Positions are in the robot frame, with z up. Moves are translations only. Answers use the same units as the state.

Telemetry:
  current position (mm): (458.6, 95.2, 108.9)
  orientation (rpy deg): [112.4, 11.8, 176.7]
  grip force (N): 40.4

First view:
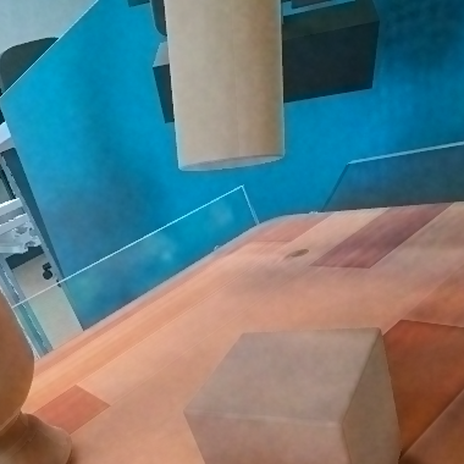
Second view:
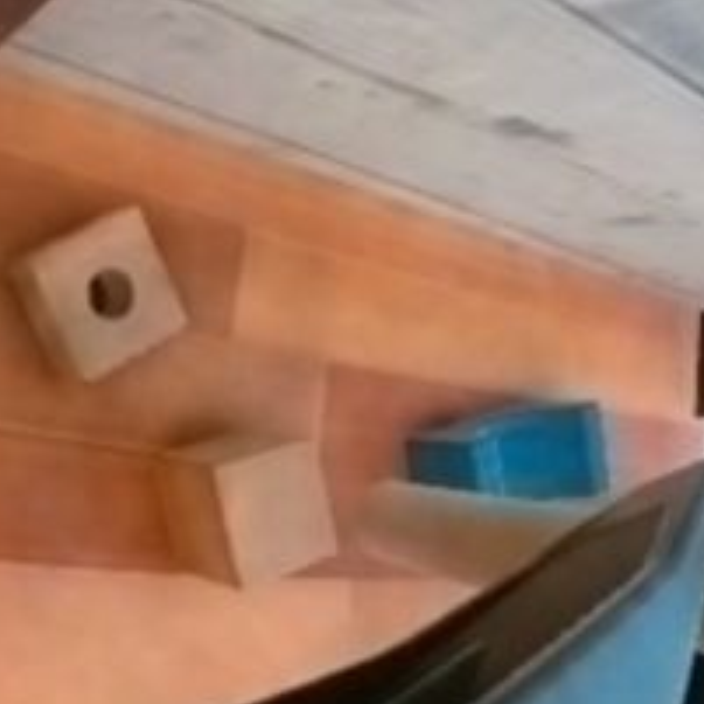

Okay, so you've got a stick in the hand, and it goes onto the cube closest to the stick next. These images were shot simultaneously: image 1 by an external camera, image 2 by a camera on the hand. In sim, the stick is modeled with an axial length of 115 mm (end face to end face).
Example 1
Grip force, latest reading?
40.4 N

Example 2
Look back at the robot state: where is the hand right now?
(458.6, 95.2, 108.9)
